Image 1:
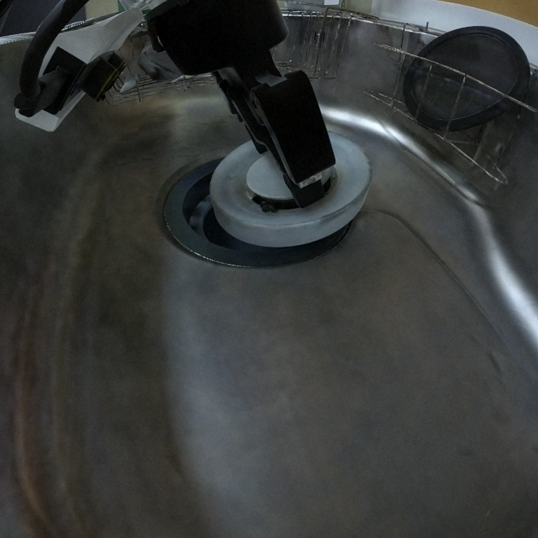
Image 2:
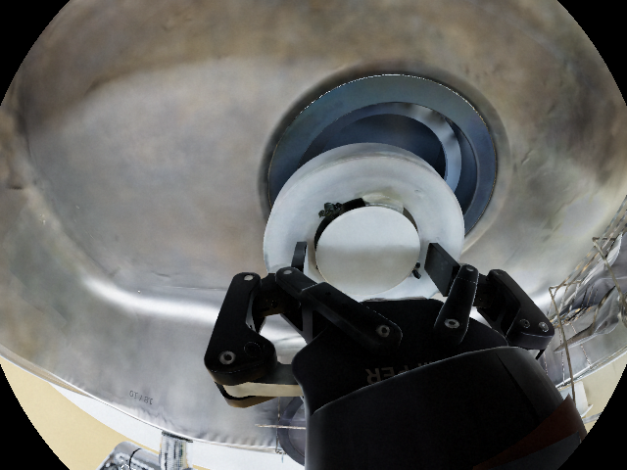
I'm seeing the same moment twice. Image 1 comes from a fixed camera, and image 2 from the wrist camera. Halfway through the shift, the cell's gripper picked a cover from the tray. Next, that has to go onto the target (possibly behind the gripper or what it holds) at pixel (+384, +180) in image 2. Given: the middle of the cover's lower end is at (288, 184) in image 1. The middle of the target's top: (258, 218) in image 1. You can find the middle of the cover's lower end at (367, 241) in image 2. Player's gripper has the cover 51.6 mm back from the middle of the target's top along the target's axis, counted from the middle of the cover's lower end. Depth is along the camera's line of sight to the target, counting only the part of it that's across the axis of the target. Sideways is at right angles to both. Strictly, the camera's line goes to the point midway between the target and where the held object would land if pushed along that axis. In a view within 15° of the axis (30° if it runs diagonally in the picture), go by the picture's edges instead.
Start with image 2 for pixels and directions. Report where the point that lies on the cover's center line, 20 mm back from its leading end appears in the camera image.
(371, 257)

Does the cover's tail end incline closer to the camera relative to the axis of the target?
Yes

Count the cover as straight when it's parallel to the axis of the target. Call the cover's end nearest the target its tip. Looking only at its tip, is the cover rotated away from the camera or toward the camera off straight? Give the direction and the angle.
Away from the camera, 15°

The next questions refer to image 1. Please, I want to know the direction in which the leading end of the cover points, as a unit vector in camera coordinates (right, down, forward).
[0.21, 0.54, 0.81]

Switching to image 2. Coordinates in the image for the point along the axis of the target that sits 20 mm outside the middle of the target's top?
(390, 194)

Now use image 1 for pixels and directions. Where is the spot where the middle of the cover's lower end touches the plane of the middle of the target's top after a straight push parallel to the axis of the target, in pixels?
(283, 226)

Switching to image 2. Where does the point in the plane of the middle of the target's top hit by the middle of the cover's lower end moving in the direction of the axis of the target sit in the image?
(358, 199)

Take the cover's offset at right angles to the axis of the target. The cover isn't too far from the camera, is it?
Yes, it is.

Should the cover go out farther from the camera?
No

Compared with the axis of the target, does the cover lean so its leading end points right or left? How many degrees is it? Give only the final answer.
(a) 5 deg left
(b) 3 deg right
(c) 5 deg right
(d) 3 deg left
a

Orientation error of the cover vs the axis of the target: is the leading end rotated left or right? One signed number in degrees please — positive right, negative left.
-5

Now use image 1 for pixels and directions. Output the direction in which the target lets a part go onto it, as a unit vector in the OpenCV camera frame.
[-0.04, 0.64, 0.77]

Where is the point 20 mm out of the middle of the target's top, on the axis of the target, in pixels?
(258, 203)

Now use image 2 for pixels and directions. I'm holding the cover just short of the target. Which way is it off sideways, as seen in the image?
Left.

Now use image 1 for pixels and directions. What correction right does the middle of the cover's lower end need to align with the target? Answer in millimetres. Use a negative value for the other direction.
-27.0

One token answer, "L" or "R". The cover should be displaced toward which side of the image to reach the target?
L

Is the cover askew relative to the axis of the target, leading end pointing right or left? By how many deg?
Right, 14 deg
